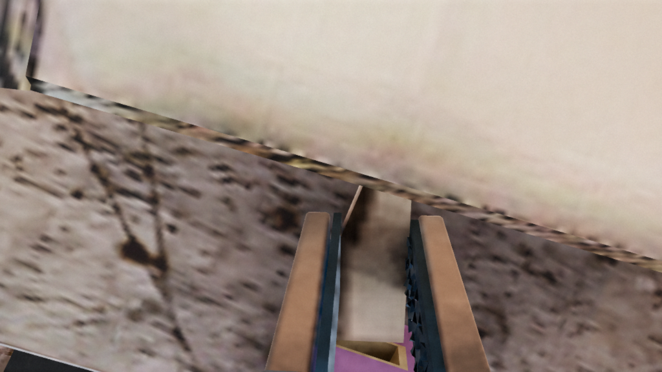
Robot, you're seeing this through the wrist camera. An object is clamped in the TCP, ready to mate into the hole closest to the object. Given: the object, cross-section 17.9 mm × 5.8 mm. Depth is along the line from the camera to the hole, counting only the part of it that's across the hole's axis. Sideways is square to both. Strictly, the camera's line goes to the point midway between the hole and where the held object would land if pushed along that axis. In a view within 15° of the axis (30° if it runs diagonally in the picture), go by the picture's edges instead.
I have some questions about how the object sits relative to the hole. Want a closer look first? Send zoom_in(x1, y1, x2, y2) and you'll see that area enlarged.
zoom_in(250, 82, 540, 372)
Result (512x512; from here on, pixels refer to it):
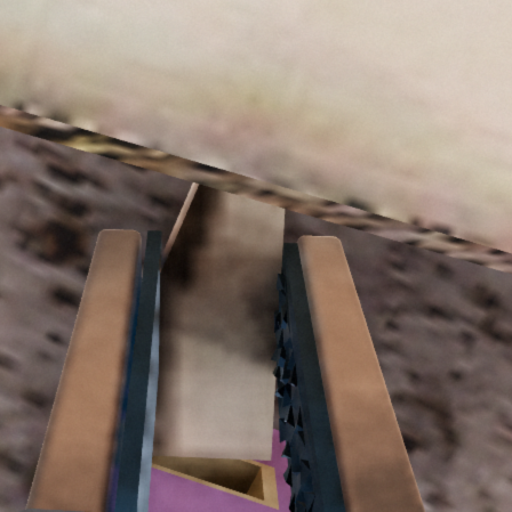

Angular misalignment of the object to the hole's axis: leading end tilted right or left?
right

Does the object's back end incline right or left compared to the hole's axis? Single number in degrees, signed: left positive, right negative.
20
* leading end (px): (211, 446)
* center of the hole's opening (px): (204, 463)
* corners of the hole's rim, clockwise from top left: (146, 428), (261, 466), (264, 500), (144, 460)
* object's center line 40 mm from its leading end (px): (220, 208)
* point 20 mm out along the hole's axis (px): (255, 364)
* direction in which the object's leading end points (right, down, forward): [0.00, 0.93, 0.37]
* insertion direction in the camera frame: [-0.35, 0.85, 0.39]
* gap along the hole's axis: 3.5 mm
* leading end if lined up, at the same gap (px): (213, 447)
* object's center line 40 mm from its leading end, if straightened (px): (321, 231)
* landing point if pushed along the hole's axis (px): (202, 462)
